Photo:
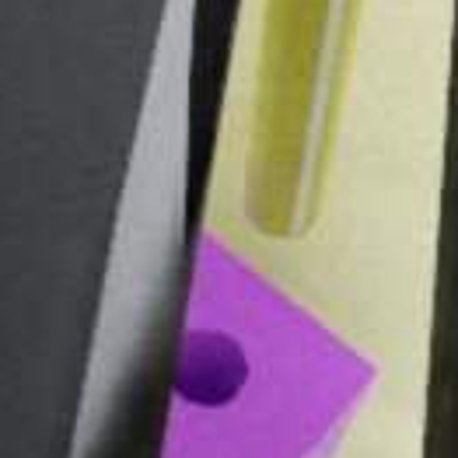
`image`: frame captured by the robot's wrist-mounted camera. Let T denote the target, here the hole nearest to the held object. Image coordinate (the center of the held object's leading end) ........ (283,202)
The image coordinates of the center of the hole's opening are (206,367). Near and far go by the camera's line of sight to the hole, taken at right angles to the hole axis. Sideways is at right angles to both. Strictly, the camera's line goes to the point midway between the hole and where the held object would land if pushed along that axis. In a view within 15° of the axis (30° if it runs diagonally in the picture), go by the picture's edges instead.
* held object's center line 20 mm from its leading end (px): (299,96)
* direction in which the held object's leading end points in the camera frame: [-0.01, 0.49, 0.87]
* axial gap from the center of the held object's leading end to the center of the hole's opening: 27.3 mm
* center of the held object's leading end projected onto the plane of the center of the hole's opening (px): (232,330)
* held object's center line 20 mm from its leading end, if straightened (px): (328,88)
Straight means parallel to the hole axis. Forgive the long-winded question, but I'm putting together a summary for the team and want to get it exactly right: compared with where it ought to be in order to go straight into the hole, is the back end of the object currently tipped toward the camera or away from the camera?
Toward
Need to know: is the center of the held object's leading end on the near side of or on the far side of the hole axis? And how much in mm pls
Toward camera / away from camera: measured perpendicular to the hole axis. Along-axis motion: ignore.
5.1 mm to the far side
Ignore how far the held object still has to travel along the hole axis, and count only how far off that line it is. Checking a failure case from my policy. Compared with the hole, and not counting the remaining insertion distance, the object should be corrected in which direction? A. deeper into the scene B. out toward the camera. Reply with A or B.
B
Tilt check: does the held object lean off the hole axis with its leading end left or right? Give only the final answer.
right
